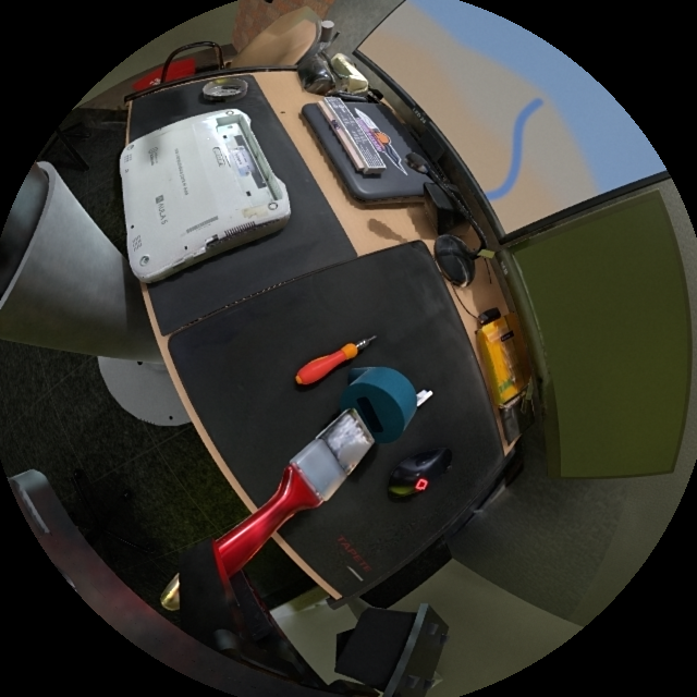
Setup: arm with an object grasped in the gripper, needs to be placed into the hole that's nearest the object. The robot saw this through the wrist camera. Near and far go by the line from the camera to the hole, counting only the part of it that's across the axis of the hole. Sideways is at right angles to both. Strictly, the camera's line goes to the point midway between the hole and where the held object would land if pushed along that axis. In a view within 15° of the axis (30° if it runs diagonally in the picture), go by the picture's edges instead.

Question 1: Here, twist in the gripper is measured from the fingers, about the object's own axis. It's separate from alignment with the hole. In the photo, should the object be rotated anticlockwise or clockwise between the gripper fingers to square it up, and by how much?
It should be rotated 6° clockwise between the fingers.

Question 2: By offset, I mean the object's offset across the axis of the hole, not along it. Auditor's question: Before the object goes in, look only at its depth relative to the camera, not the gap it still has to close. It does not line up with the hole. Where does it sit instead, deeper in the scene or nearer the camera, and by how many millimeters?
Nearer the camera, 10 mm

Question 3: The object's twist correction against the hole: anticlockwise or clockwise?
The twist correction is clockwise.

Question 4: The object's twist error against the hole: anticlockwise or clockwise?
The twist error is anticlockwise.

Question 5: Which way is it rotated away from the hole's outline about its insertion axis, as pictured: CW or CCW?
CCW

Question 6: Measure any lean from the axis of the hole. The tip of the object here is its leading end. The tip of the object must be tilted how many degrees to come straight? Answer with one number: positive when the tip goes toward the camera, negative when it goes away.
+2°

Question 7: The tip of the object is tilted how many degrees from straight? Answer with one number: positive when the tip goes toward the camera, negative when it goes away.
-2°

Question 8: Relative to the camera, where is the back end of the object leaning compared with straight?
Toward the camera
